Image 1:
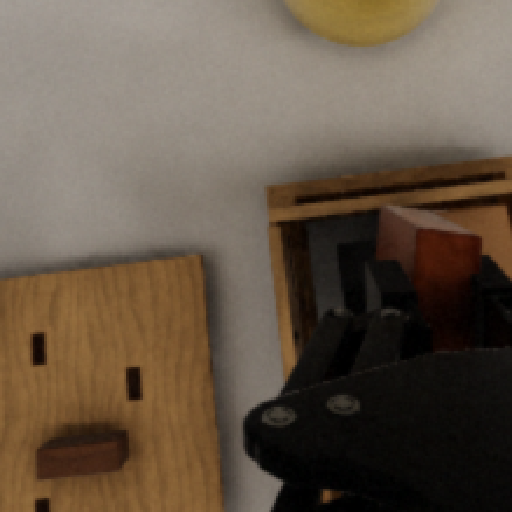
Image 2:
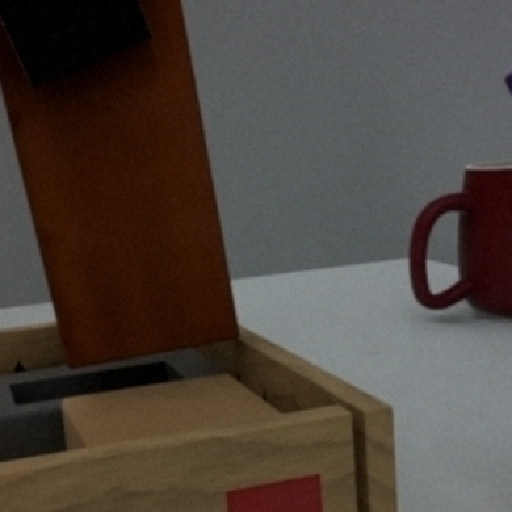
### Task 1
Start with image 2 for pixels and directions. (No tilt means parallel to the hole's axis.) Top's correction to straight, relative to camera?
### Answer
5° away from the camera.

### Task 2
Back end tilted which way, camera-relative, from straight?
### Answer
Toward the camera.

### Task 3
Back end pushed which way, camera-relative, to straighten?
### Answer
Away from the camera.

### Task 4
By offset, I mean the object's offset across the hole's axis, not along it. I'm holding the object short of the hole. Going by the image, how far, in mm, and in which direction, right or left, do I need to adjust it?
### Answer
11.0 mm, left

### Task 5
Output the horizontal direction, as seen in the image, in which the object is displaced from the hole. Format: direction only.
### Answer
right

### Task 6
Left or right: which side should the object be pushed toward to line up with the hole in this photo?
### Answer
left

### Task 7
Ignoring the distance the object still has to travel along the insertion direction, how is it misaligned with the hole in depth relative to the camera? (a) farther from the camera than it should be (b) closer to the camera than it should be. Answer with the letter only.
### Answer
b

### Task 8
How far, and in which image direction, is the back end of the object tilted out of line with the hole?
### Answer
6° to the left

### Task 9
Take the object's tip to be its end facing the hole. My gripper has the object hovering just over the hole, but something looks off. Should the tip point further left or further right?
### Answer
Further left.

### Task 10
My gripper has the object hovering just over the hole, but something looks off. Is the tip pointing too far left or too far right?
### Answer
Too far right.
